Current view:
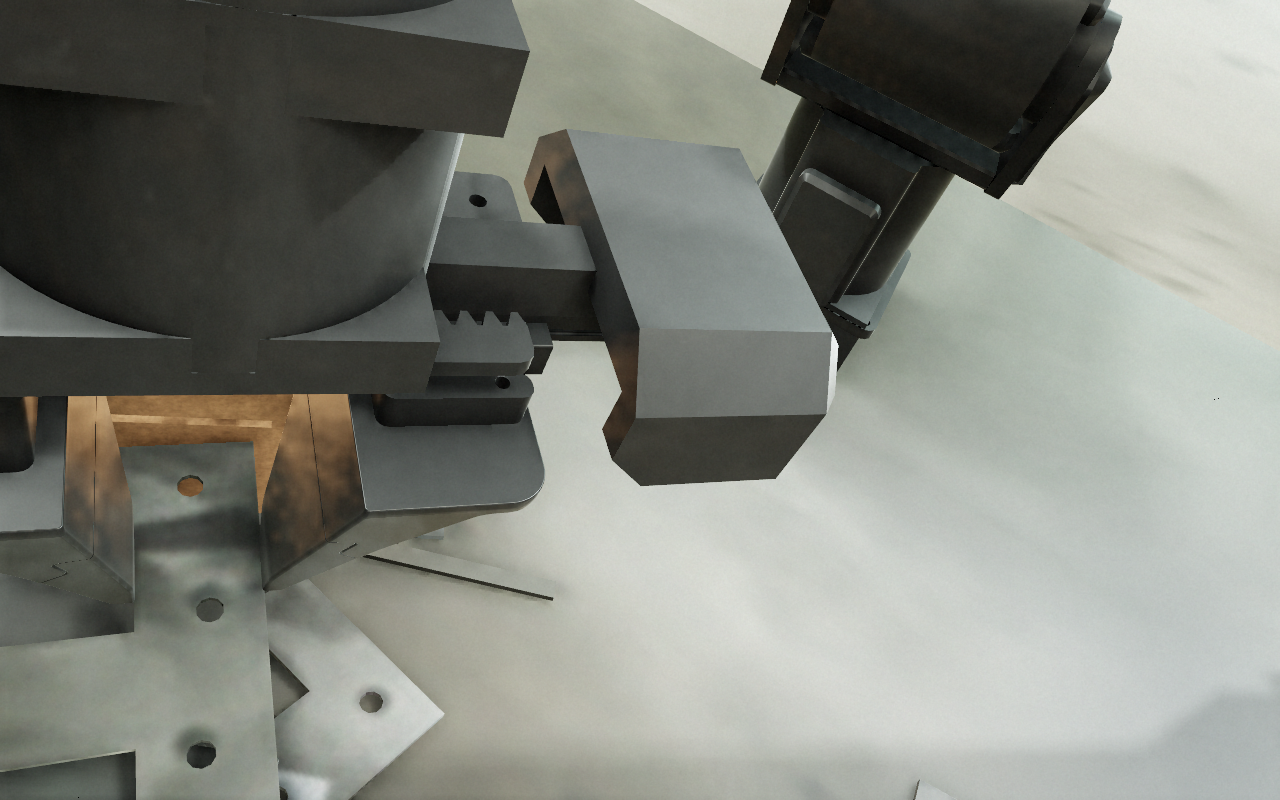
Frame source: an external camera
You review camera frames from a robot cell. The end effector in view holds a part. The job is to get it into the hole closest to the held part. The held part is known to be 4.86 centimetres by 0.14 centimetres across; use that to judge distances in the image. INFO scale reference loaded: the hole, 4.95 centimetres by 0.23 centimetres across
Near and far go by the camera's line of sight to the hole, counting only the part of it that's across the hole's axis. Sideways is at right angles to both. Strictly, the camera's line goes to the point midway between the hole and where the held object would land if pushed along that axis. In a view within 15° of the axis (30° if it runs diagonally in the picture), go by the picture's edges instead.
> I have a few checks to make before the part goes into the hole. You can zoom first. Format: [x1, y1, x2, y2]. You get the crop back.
[0, 220, 580, 800]
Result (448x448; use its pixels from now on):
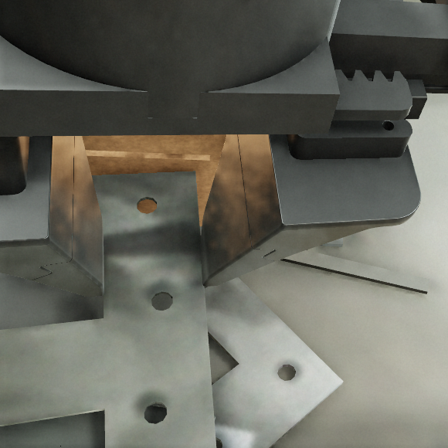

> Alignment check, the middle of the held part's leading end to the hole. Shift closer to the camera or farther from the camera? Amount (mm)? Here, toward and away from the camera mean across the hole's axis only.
closer, 2 mm

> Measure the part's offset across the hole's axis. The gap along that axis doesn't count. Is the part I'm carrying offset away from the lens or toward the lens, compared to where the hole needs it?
It's offset away from the lens.

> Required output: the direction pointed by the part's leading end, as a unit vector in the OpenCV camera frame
[-0.24, -0.85, 0.46]

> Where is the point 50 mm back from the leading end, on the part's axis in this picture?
[100, 359]

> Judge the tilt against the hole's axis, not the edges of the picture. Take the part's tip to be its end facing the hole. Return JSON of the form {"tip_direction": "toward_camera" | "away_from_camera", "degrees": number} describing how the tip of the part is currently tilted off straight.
{"tip_direction": "toward_camera", "degrees": 10}

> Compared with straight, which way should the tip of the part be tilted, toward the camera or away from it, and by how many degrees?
Away from the camera, 10°

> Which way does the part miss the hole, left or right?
left

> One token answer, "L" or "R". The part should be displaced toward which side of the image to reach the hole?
R

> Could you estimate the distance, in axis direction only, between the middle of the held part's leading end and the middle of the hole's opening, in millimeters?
6 mm

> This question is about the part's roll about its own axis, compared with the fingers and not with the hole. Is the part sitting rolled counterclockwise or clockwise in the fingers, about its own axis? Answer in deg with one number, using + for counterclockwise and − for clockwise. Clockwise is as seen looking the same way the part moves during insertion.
1

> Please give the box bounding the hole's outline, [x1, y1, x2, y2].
[8, 146, 210, 160]

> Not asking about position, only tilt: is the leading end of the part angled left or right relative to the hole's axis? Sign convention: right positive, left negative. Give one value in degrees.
-6

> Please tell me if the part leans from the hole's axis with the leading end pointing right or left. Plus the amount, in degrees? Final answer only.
left, 6°

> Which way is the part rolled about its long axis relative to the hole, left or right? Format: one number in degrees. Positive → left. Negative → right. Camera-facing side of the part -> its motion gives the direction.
1

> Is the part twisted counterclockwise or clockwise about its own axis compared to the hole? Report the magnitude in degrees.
counterclockwise, 1°

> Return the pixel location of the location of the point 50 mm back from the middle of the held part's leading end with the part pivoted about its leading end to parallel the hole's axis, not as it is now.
[76, 345]

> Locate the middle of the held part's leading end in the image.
[98, 176]
